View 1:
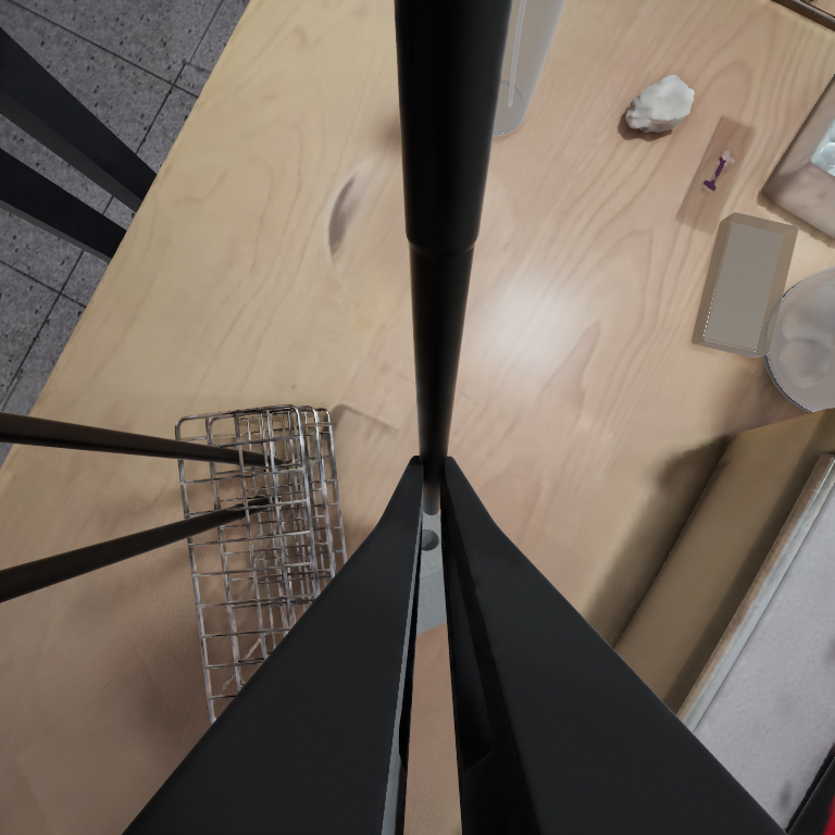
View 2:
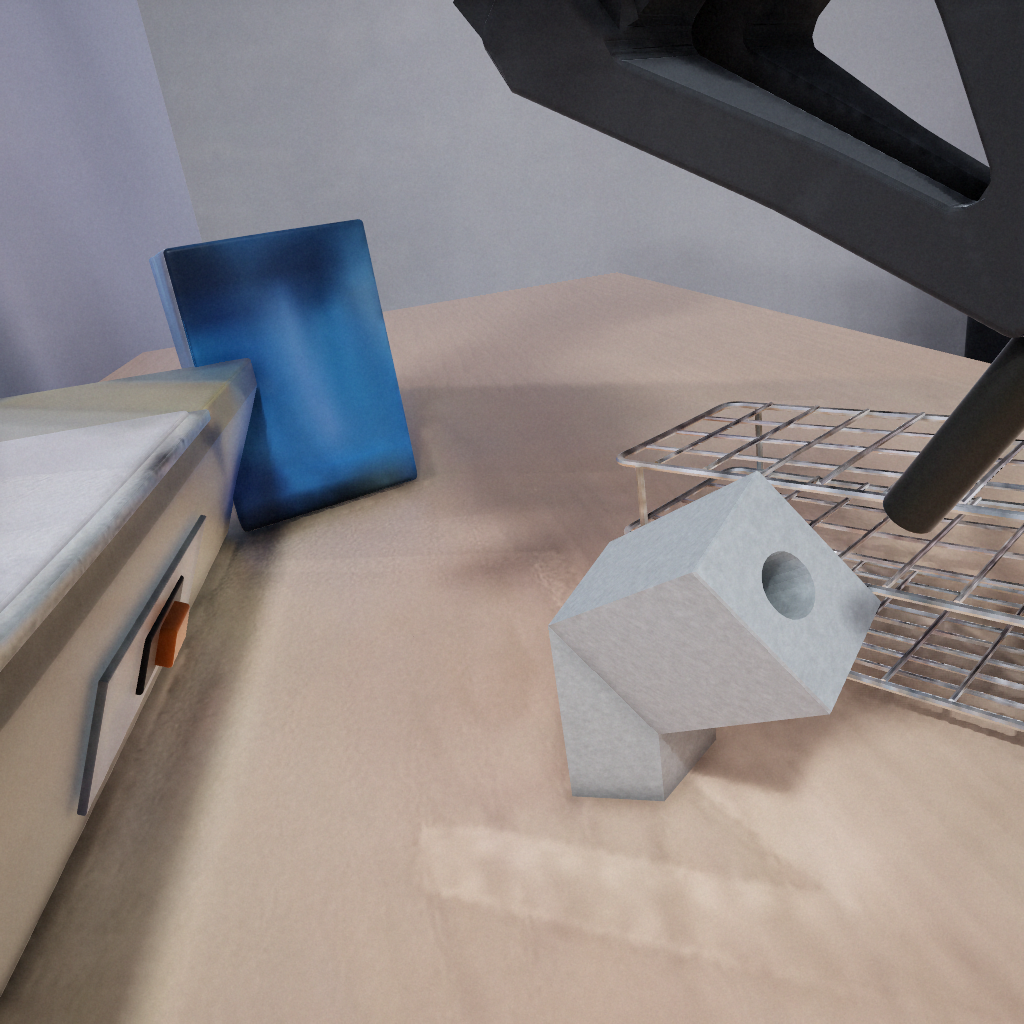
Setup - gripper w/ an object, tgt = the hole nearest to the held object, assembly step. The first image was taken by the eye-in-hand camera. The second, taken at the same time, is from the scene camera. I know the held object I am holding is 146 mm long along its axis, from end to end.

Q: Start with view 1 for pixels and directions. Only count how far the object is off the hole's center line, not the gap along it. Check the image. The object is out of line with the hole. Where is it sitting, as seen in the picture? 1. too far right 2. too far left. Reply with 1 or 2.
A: 1

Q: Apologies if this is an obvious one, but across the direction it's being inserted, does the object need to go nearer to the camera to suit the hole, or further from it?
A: further

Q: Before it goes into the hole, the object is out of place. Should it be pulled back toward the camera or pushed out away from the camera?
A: Pushed out

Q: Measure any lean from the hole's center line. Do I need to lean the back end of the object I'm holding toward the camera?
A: No.

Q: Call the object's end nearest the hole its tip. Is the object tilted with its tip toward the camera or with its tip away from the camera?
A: It's tilted 27° with its tip away from the camera.
